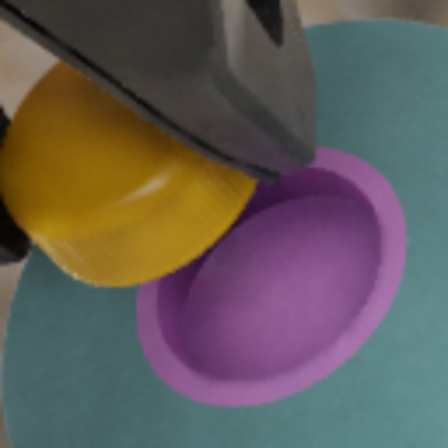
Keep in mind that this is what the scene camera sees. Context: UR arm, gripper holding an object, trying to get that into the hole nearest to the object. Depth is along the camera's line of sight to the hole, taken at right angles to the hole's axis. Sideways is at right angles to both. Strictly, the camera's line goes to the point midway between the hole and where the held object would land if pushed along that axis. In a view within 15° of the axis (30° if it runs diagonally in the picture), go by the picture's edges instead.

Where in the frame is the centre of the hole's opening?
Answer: (265, 270)

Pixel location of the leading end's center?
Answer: (151, 174)

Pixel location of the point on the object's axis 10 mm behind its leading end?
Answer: (106, 125)

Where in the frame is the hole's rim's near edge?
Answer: (331, 344)

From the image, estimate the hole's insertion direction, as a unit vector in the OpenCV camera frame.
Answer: [0.48, 0.52, 0.70]

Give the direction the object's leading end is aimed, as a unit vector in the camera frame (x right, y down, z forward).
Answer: [0.49, 0.51, 0.71]

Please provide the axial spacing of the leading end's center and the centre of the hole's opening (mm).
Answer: 20.8 mm

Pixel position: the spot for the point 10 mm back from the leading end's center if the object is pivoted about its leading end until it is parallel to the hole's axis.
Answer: (106, 124)

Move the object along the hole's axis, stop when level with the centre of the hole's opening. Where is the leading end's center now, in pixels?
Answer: (234, 266)

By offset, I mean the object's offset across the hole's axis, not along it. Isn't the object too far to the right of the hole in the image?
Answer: No

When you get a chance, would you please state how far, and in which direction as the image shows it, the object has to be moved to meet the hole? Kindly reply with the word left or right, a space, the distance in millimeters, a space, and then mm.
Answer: right 2.6 mm

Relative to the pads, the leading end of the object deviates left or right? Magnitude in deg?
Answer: right, 2°

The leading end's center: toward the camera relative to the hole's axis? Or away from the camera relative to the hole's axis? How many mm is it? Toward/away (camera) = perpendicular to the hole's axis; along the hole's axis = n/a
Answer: away, 3.9 mm
